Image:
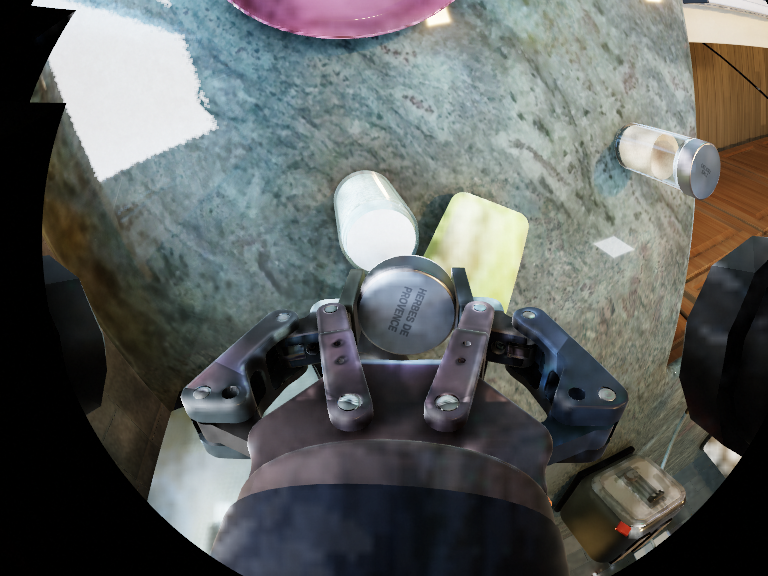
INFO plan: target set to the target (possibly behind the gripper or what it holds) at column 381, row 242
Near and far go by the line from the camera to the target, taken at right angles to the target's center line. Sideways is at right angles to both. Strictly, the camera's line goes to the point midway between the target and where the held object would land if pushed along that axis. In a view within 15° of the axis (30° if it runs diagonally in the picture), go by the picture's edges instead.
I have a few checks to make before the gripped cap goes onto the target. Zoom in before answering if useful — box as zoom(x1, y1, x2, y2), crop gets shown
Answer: zoom(290, 180, 500, 390)
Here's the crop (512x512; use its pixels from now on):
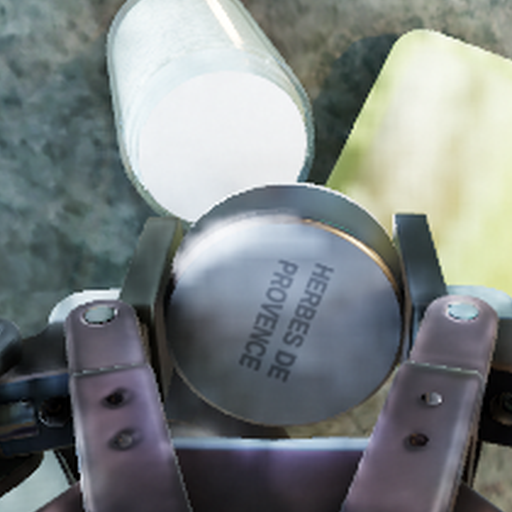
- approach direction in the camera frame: [-0.17, -0.48, 0.86]

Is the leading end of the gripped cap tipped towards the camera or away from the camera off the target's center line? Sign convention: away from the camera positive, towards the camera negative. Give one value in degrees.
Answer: 7
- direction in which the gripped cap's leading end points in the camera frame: [0.10, -0.46, 0.88]
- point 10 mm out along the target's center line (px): [232, 170]
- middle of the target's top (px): [224, 152]

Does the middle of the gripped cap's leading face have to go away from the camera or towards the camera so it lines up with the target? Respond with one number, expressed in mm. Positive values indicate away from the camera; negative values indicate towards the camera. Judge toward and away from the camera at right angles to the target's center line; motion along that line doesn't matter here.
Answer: -16.3

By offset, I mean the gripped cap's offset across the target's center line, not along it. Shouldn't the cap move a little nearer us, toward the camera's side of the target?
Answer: Yes

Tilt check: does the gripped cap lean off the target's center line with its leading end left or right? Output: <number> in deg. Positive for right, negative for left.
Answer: 14

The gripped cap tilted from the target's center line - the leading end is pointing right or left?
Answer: right
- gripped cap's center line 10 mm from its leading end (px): [285, 317]
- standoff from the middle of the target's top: 33.8 mm
